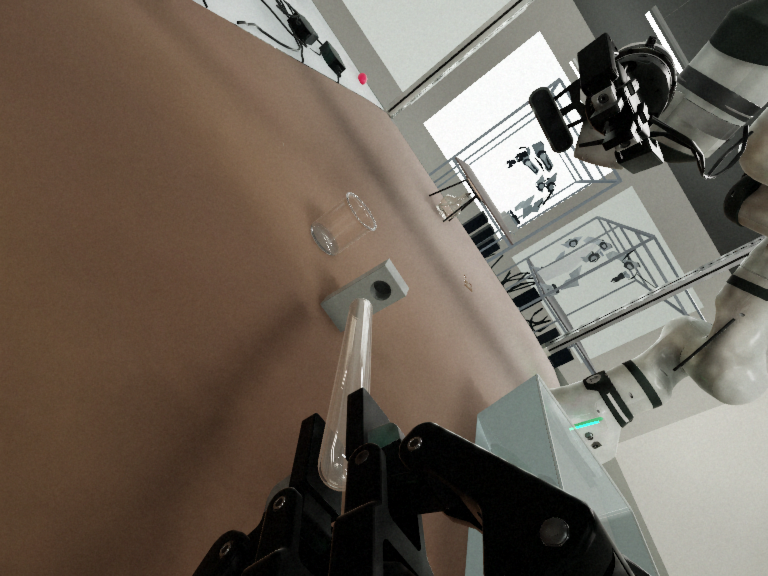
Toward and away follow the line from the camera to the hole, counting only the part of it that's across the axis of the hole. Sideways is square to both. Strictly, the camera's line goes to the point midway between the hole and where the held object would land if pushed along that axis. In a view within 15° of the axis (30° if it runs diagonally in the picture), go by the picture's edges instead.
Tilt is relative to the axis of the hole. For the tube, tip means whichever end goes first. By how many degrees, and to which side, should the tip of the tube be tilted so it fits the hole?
8° to the right
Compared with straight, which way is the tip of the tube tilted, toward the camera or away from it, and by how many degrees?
Away from the camera, 10°
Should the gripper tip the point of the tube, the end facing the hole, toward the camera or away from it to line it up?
Toward the camera
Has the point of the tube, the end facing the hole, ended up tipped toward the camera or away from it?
Away from it
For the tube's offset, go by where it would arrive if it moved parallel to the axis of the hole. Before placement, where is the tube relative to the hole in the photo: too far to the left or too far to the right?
It's too far to the left.
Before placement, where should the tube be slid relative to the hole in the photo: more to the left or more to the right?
It should be slid more to the right.
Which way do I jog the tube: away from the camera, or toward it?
away
